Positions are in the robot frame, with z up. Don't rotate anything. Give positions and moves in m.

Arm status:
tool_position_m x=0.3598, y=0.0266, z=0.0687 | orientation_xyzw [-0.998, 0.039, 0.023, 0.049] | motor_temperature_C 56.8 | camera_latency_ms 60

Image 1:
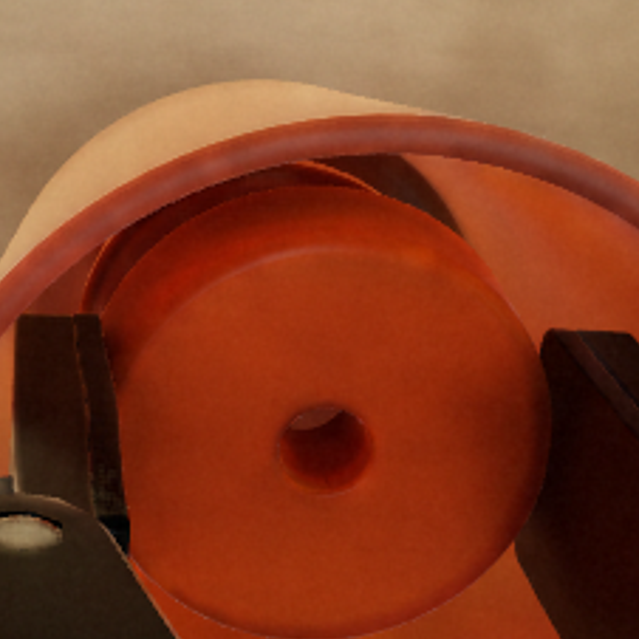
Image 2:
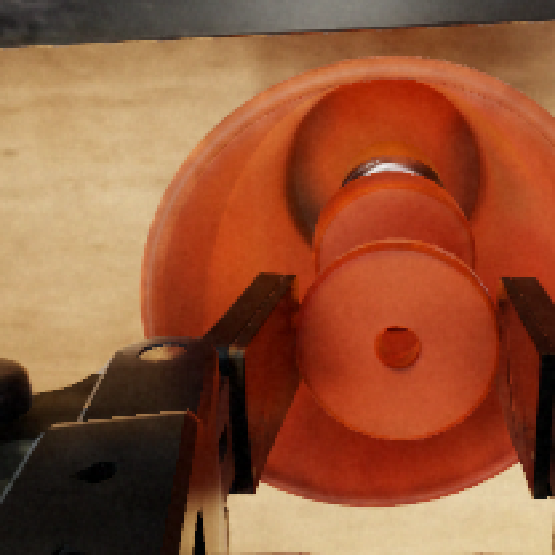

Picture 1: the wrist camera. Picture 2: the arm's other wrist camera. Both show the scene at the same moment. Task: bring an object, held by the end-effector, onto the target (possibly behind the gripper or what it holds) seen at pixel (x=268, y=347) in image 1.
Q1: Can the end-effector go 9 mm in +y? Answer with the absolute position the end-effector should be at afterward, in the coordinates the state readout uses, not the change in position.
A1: x=0.3598, y=0.0356, z=0.0687
